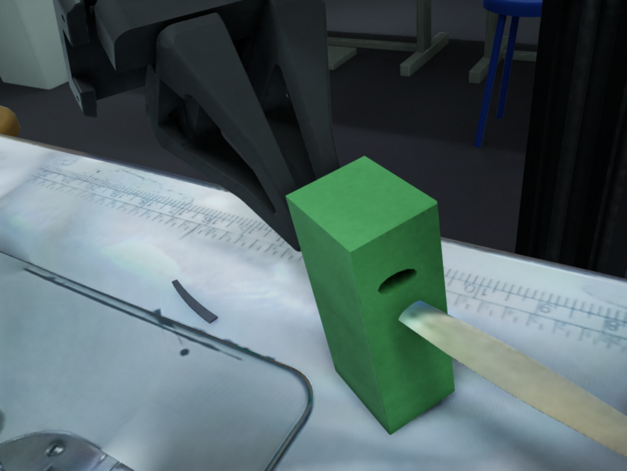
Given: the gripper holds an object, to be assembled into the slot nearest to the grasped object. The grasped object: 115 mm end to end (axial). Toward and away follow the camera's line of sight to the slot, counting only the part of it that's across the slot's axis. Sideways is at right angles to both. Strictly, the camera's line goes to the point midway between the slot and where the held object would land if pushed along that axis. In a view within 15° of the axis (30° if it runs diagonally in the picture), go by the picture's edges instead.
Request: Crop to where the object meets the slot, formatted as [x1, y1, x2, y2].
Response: [360, 240, 550, 430]
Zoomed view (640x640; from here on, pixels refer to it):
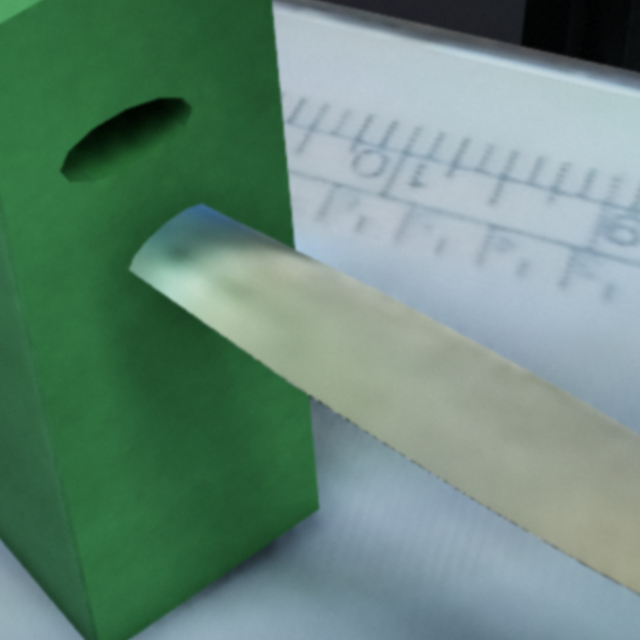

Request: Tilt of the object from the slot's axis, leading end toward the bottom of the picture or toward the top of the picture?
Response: Down

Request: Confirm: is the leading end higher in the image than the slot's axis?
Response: No

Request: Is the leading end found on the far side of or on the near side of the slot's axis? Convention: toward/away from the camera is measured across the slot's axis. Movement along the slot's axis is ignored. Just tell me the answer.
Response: Far side

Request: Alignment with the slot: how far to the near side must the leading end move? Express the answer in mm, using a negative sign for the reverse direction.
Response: 6

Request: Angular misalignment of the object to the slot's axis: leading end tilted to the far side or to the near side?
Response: Near side

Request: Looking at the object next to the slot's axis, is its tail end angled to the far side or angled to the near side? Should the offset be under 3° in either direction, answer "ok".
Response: Far side
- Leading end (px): [168, 238]
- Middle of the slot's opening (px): [127, 139]
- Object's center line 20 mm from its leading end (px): [365, 355]
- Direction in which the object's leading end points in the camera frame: [-0.66, -0.37, 0.65]
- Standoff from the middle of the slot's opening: 5 mm
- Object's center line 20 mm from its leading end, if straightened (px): [328, 380]
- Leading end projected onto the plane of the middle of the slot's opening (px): [130, 204]
